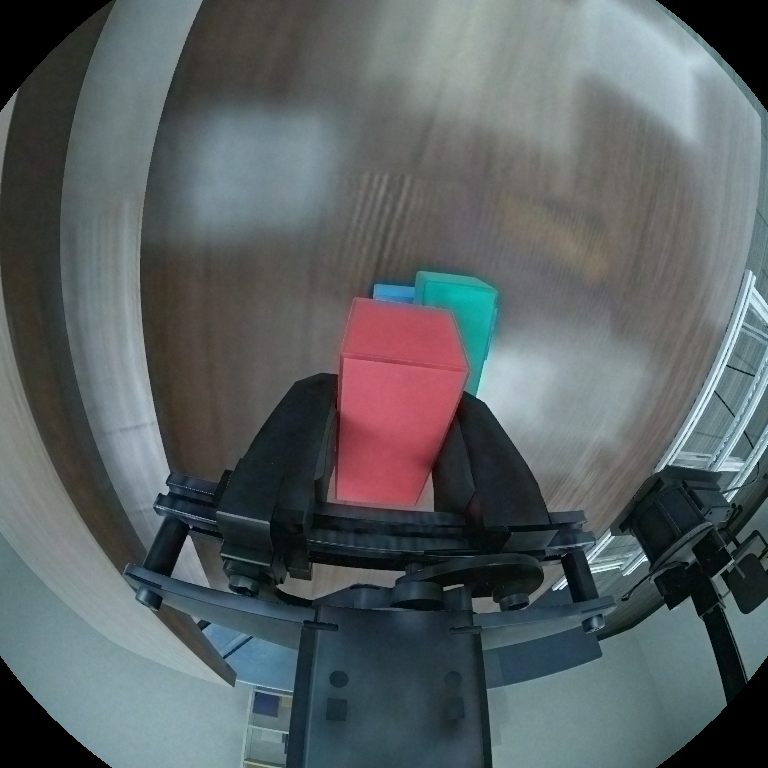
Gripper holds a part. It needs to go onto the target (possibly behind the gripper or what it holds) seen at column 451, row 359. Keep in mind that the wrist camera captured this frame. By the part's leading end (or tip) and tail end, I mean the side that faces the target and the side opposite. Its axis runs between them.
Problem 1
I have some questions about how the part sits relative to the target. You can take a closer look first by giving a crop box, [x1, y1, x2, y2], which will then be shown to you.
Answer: [180, 220, 530, 570]
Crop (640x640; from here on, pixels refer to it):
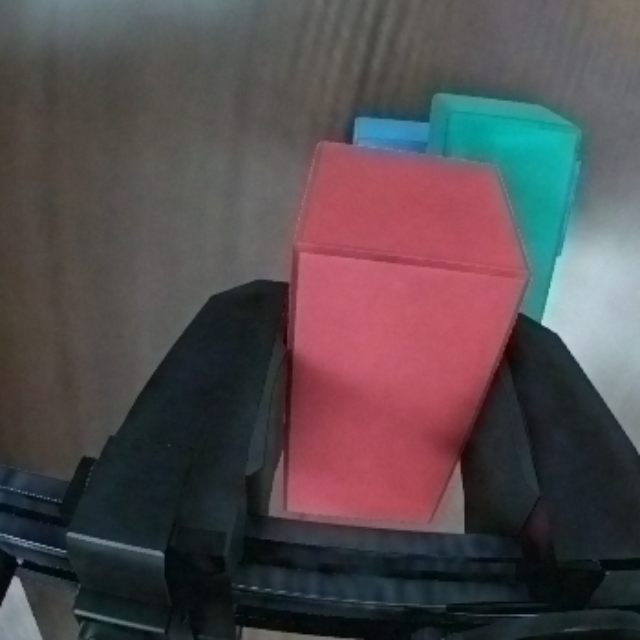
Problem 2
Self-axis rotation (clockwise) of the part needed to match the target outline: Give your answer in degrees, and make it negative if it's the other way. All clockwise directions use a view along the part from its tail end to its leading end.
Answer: -3
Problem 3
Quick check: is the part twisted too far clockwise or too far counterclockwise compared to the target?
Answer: clockwise
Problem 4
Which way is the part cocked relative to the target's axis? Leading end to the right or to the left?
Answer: right
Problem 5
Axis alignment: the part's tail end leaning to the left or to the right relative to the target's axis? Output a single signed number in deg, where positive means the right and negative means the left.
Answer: -6
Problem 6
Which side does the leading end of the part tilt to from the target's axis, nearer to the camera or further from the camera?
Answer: nearer
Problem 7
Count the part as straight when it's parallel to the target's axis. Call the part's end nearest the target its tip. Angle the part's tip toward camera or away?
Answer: away
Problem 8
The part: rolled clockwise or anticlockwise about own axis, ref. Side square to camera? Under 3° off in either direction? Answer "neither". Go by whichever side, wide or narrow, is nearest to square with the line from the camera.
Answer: clockwise
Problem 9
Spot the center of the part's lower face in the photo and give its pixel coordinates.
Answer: (382, 299)
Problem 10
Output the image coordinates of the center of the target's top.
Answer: (496, 254)
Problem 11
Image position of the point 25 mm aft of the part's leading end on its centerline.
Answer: (379, 402)
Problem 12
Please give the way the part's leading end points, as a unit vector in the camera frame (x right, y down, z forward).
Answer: [0.03, -0.64, 0.77]
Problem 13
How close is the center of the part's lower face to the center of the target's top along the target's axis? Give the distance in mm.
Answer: 20.2 mm
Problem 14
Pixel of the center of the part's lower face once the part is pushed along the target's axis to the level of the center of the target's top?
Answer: (378, 255)
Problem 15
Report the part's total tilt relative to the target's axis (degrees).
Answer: 12°
